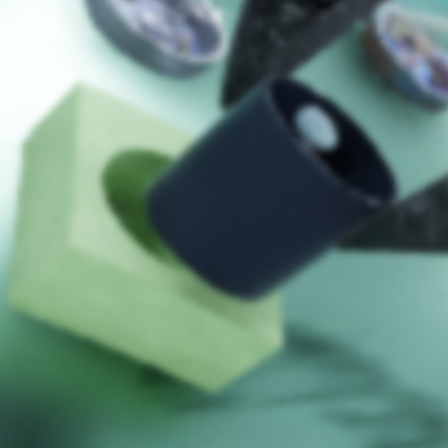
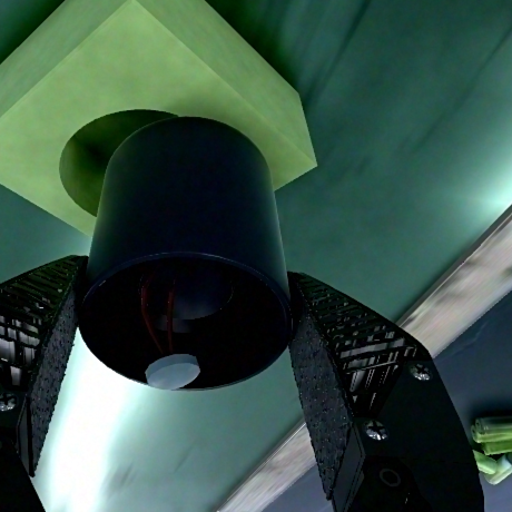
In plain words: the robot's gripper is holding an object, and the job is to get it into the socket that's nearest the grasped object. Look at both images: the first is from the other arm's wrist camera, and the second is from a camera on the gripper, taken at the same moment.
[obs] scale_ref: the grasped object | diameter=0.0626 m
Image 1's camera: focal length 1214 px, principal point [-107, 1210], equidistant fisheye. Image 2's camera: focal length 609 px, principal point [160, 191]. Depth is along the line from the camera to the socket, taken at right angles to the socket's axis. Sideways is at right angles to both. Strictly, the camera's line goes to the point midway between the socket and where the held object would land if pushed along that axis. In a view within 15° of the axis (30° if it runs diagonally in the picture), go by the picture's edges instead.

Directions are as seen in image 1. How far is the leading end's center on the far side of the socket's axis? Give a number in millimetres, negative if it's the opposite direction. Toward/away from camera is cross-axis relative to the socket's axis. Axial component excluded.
-4.4
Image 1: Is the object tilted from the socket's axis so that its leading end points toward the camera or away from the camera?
toward
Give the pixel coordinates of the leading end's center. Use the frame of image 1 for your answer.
[208, 240]
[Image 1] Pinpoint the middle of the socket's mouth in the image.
[175, 211]
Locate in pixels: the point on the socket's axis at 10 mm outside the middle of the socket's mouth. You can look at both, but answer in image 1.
[190, 198]
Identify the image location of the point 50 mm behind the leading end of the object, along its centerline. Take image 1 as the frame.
[298, 167]
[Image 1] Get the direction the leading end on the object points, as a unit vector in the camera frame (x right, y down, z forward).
[-0.46, 0.03, 0.89]
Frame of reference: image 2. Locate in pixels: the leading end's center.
[187, 184]
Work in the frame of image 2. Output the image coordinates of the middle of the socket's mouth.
[142, 174]
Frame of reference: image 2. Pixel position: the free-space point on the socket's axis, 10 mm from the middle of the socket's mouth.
[142, 193]
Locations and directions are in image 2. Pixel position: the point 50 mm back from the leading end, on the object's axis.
[185, 282]
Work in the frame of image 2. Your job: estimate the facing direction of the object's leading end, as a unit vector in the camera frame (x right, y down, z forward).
[0.05, -0.62, 0.78]
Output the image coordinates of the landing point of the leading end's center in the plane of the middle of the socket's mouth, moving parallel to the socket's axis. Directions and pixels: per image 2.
[187, 175]
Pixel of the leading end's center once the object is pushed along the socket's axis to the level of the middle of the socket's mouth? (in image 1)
[201, 246]
